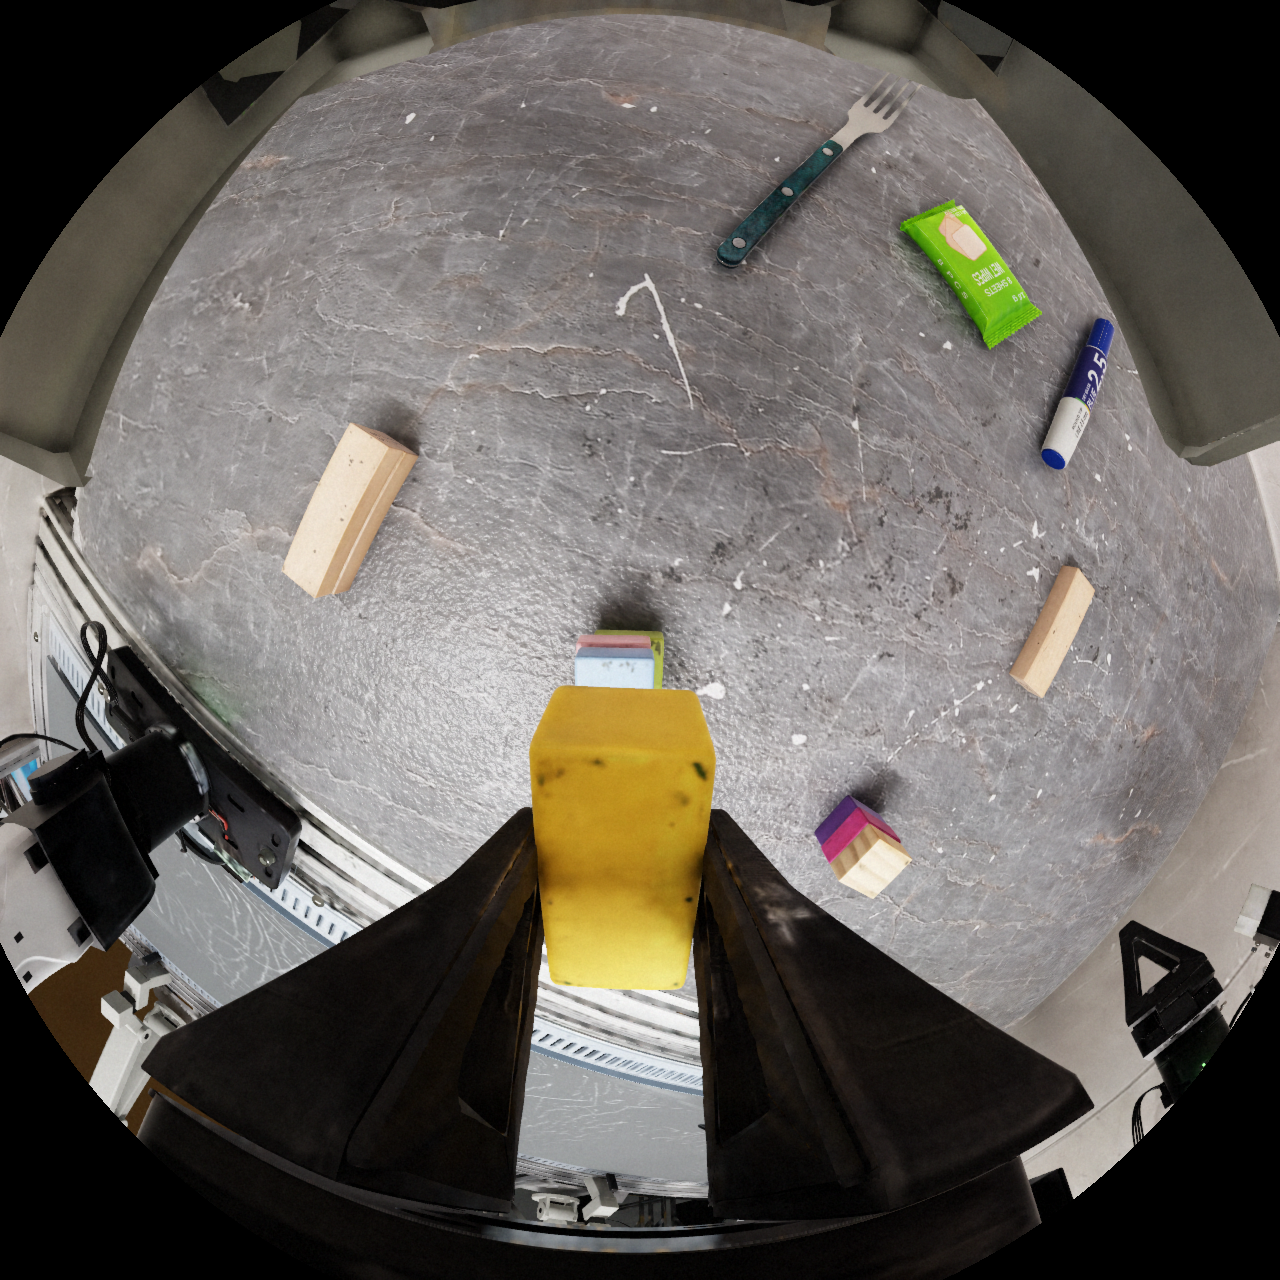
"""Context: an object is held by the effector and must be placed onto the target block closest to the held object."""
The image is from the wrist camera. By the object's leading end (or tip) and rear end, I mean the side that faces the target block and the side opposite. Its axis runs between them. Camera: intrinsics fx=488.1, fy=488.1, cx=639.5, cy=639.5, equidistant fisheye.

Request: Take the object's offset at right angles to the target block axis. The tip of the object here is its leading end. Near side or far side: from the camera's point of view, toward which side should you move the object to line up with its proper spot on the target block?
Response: Far side
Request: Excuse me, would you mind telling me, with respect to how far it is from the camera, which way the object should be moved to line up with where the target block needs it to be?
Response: Farther from the camera
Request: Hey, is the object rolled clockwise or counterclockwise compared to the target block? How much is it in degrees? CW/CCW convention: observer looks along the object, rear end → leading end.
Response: 1 degree clockwise
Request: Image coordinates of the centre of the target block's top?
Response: (613,735)
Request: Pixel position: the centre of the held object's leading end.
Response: (622,808)
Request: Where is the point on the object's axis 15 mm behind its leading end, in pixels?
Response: (620,848)
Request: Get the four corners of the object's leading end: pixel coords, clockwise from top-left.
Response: (556,682), (697,687), (676,901), (564,897)
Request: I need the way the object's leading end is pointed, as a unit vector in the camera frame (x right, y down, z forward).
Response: [-0.01, -0.23, 0.97]
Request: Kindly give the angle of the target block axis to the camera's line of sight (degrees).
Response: 25
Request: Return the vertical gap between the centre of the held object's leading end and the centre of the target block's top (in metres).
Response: 0.0740
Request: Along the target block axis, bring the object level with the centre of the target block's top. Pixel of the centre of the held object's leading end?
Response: (627,695)
